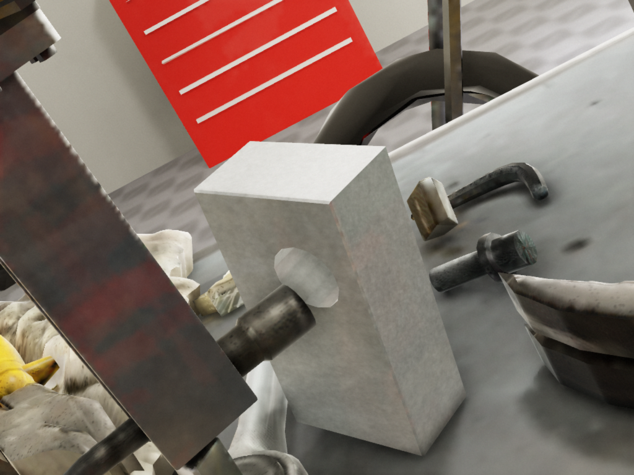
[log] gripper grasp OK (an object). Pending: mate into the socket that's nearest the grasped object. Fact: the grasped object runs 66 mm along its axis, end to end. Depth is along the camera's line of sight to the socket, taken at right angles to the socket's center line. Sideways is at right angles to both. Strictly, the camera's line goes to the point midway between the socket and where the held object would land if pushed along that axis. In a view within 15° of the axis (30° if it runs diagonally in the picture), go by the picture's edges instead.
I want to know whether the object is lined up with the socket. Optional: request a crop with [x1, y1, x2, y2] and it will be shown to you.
[180, 210, 350, 380]
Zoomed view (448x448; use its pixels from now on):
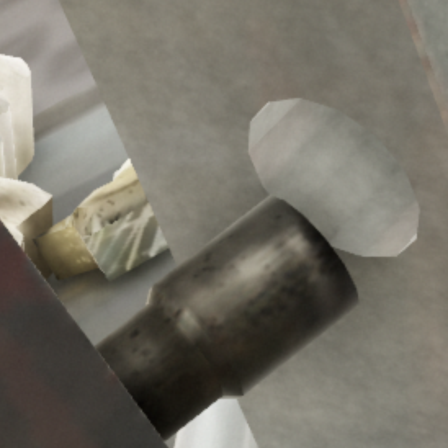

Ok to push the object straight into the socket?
No. Tilt the object's tail end 9 degrees to the right and 17 degrees toward the viewer, pivoting on its leading end. Move the object 3.1 mm to the left and 3.2 mm toward the viewer. Then push it straight in.
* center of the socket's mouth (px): [332, 179]
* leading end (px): [311, 251]
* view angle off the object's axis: 74 degrees
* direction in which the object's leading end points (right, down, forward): [0.76, -0.57, 0.32]
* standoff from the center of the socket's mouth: 5.1 mm
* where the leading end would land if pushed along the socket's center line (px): [343, 217]
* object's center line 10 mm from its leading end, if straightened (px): [246, 321]
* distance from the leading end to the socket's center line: 4.5 mm
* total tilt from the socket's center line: 19 degrees
